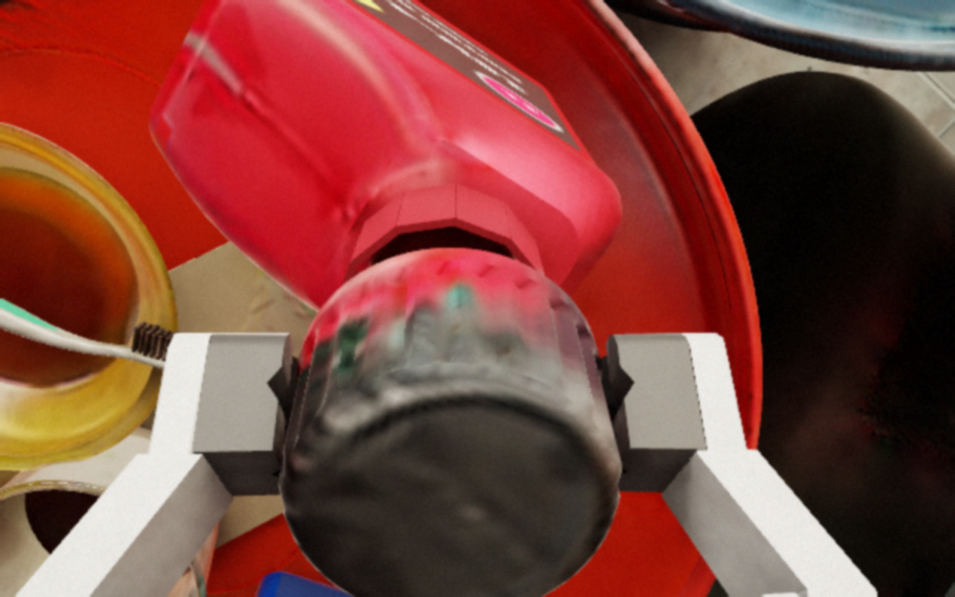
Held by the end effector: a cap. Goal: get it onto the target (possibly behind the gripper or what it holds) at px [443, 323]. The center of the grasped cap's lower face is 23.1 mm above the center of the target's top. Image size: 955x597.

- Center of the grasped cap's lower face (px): (450, 383)
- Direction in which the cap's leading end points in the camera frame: [-0.04, -0.48, 0.88]
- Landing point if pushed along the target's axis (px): (451, 320)
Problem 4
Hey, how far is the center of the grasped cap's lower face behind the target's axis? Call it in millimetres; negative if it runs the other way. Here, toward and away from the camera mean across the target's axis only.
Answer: -0.7
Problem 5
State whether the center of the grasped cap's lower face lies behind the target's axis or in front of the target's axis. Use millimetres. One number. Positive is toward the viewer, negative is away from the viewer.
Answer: 0.7
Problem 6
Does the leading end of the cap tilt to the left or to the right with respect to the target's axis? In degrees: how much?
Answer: 1 degree left
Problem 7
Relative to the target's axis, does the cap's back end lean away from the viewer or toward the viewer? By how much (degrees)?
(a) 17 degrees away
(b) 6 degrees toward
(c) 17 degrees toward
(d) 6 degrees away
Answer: d
